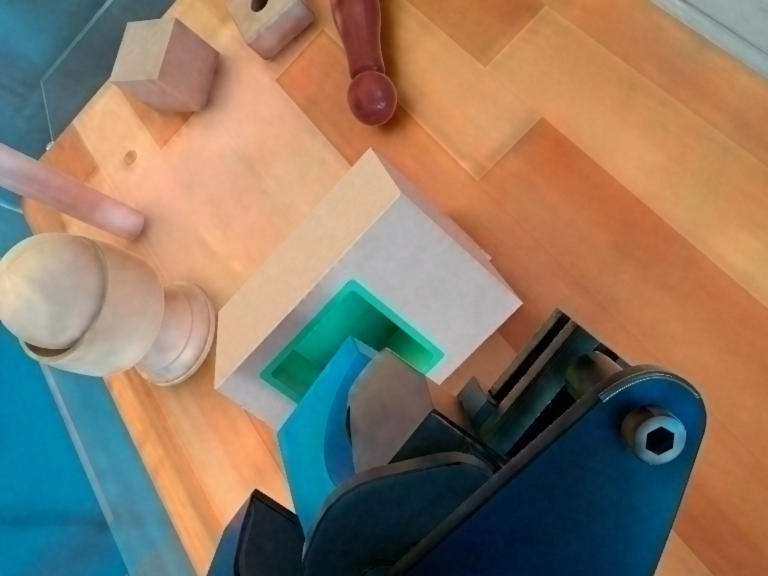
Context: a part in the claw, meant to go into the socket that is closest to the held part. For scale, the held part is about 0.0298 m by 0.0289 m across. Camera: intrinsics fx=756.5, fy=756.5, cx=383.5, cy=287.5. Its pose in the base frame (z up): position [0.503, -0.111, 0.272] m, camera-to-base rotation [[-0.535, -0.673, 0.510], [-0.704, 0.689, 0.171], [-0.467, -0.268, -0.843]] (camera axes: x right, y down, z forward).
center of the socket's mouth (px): [353, 365]
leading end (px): [360, 410]
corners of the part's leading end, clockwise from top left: [348, 333], [442, 388], [370, 481], [274, 433]
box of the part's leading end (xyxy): [274, 333, 442, 481]
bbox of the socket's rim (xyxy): [269, 288, 435, 435]
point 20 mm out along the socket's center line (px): [365, 407]
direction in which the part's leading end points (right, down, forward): [-0.25, -0.35, 0.90]
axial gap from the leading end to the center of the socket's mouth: 1.68 cm
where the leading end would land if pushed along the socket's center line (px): [350, 375]
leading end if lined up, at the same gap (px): [363, 400]
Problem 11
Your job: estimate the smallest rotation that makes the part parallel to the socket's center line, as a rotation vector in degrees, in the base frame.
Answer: [-3, 2, -4]
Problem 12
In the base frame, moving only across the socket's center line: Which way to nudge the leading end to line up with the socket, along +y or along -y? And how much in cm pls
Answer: -y, 0.26 cm
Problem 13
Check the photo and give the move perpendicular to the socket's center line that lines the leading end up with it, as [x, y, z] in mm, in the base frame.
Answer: [0.9, -2.6, 1.3]
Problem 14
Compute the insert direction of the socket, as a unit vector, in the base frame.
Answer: [0.82, 0.00, -0.57]
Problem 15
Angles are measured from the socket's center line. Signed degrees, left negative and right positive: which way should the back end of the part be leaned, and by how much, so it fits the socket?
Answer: -5.2°
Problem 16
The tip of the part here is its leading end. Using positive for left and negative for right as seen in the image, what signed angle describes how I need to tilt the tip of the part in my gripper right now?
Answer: -5.2°
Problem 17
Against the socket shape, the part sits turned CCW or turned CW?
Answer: CCW
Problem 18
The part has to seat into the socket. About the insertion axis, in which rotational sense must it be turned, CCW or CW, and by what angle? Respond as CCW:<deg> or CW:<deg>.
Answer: CW:6.0
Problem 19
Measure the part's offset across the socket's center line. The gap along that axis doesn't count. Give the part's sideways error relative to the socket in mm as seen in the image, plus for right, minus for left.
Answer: -1.4 mm
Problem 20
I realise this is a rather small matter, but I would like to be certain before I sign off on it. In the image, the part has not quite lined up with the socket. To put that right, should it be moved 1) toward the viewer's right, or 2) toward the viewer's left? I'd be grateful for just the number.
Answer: 1
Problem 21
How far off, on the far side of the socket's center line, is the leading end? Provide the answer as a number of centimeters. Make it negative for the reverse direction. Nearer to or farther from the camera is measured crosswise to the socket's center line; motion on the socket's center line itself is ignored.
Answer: 0.27
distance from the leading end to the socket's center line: 0.30 cm
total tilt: 5.4°
